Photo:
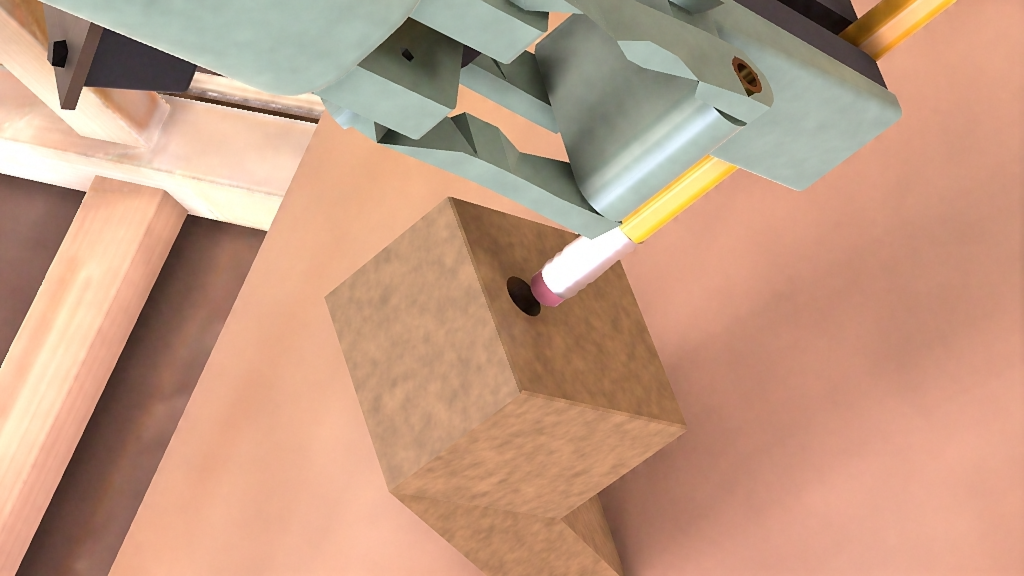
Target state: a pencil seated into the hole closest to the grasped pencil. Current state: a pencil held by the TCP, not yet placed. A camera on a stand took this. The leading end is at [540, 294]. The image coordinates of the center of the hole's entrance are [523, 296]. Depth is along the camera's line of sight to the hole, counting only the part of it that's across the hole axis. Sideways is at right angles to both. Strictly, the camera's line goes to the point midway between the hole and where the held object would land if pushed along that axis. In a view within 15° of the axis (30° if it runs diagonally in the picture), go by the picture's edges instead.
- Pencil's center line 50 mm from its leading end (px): [749, 132]
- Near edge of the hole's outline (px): [514, 303]
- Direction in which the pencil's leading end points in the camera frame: [-0.69, 0.54, 0.48]
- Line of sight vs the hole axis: 61 degrees
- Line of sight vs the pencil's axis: 62 degrees
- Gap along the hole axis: 2.5 mm
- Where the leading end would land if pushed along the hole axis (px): [530, 301]

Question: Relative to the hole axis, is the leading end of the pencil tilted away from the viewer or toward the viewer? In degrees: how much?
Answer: 0 degrees

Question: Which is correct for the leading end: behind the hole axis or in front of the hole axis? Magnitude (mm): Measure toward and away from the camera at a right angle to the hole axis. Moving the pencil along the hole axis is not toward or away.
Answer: Behind, 0.8 mm

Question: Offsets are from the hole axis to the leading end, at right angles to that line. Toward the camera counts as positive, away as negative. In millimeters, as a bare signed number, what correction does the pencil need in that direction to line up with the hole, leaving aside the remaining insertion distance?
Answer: 0.8
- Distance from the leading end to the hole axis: 1.7 mm
